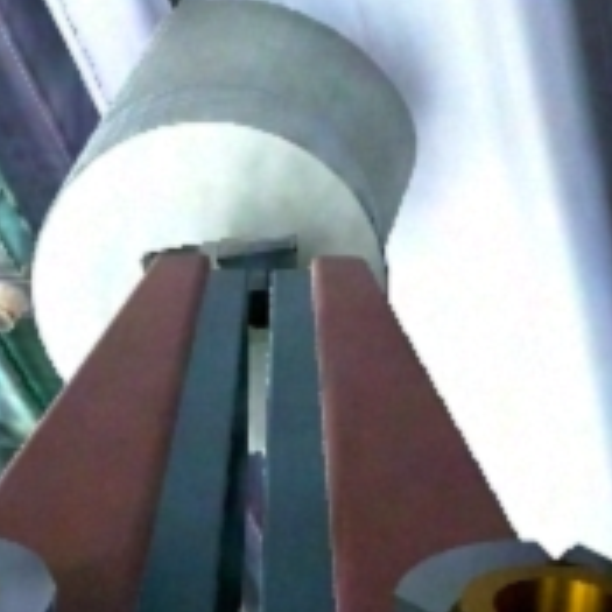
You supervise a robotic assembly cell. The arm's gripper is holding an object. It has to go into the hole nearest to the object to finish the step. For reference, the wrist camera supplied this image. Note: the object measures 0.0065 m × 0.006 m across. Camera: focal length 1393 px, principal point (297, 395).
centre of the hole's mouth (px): (210, 297)
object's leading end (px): (262, 270)
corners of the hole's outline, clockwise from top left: (139, 254), (258, 232), (280, 339), (164, 359)
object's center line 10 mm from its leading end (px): (260, 306)
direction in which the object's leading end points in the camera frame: [-0.01, -0.36, 0.93]
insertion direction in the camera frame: [-0.01, -0.40, 0.92]
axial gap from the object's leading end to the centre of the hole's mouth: 1.1 mm
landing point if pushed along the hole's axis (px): (262, 266)
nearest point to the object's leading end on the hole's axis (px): (209, 301)
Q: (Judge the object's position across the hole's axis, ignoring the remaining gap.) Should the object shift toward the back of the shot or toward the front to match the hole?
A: Toward the back
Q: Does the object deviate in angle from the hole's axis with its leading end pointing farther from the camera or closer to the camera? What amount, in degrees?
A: 2° farther
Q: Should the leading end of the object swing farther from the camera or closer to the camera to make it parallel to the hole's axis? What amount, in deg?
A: 2° closer
